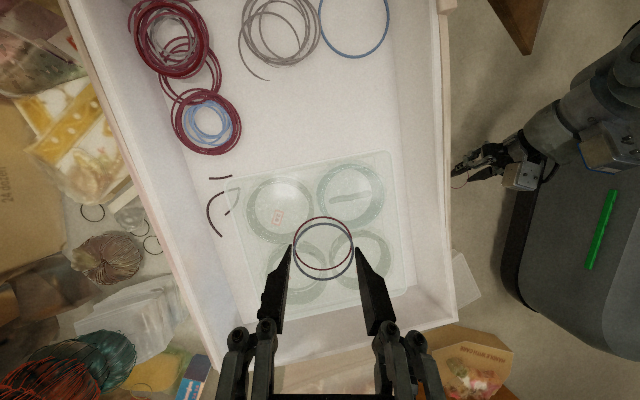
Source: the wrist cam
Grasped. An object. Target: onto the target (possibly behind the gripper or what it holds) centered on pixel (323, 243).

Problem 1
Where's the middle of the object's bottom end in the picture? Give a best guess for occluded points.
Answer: (323, 251)
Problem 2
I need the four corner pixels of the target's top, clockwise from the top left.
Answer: (220, 180), (392, 146), (409, 294), (263, 327)
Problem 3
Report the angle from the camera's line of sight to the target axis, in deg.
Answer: 24
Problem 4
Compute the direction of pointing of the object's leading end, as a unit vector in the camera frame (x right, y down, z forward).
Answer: [-0.05, -0.15, 0.99]
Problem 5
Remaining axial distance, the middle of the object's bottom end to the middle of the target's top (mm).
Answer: 18.5 mm
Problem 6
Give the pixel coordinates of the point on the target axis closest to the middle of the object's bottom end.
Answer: (325, 252)
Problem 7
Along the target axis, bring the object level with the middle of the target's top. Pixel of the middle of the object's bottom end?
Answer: (321, 242)
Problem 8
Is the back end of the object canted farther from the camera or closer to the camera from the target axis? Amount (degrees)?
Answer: 3 deg closer
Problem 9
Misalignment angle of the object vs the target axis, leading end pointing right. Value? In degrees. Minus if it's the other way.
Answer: 1
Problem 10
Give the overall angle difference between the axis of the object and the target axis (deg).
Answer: 3
